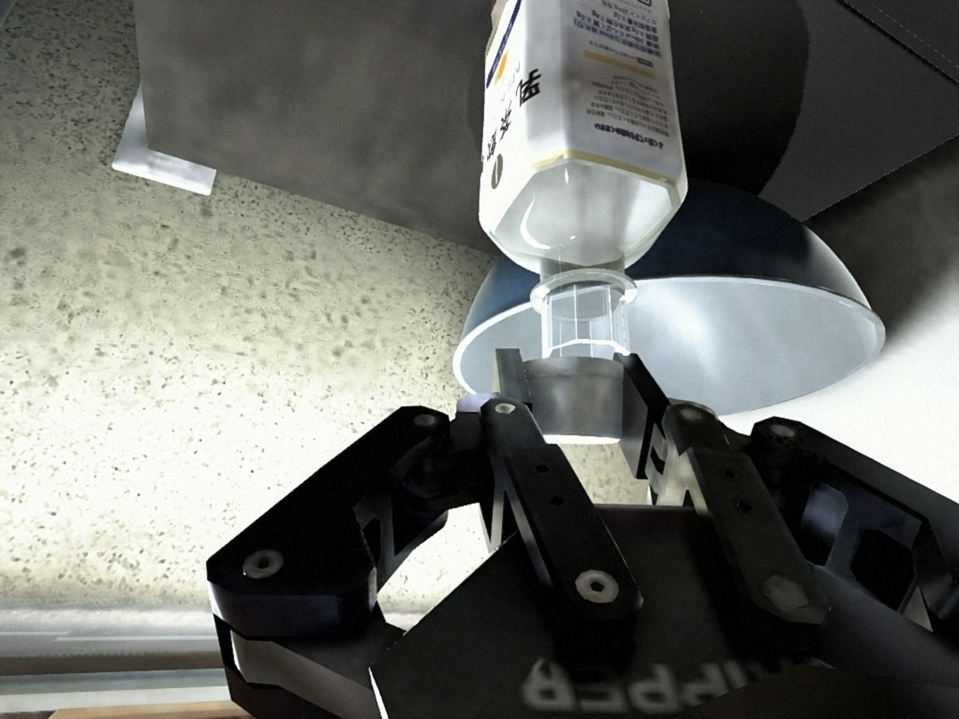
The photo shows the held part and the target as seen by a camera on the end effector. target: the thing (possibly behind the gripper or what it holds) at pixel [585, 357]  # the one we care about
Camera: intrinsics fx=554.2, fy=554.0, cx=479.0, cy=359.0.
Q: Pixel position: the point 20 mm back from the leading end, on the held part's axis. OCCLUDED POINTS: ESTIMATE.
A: (568, 434)
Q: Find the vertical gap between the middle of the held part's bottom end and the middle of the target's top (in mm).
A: 4.0 mm
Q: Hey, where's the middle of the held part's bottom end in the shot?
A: (568, 366)
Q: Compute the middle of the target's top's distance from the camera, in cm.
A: 17.1 cm
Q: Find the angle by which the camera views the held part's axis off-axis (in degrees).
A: 79.1°
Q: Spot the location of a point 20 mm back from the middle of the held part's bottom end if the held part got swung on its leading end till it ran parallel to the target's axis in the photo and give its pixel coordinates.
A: (570, 432)
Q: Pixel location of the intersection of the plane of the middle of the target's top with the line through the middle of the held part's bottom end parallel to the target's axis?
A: (568, 354)
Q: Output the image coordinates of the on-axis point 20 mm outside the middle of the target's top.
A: (587, 421)
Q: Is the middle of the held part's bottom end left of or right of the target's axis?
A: Left
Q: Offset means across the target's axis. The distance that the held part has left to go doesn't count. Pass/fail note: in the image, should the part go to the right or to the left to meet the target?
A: To the right
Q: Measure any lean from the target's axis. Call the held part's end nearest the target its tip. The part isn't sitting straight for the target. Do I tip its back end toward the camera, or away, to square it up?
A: Toward
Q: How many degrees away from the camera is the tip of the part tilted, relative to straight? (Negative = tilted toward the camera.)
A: -9.9°
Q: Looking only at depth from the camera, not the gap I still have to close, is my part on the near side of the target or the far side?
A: It's on the near side.
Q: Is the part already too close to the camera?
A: Yes
